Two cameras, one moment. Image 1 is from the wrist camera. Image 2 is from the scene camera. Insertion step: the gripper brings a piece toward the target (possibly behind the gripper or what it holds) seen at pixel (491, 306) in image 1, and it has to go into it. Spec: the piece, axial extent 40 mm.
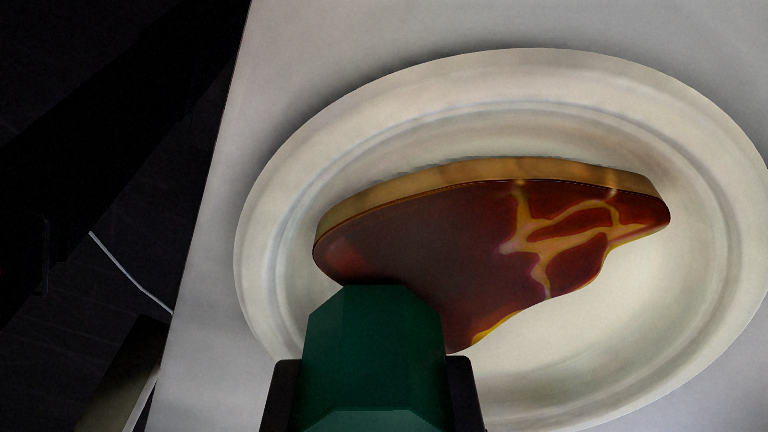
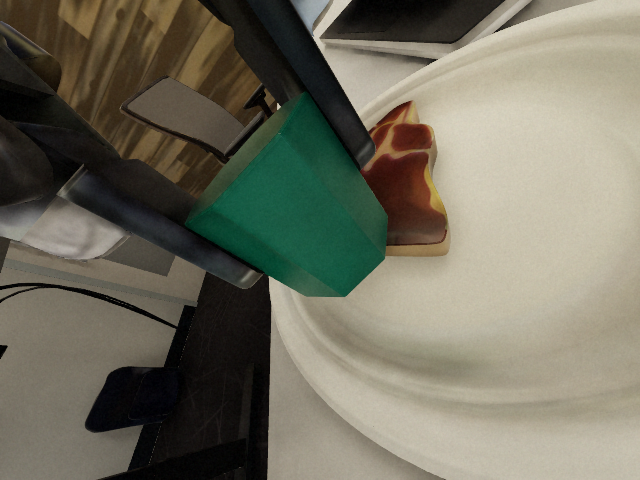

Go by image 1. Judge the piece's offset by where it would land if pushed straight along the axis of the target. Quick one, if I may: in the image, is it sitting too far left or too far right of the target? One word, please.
left

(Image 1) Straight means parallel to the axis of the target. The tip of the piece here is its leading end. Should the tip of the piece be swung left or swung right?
It should be swung right.

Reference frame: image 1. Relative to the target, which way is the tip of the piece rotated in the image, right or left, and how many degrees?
Left, 4 degrees

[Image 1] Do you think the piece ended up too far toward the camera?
No

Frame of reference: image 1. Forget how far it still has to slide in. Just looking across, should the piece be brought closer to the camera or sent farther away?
closer

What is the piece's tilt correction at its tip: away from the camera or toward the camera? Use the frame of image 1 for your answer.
The tip needs 6° toward the camera.

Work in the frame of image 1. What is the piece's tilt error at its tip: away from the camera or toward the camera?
The tip is off by 6° away from the camera.
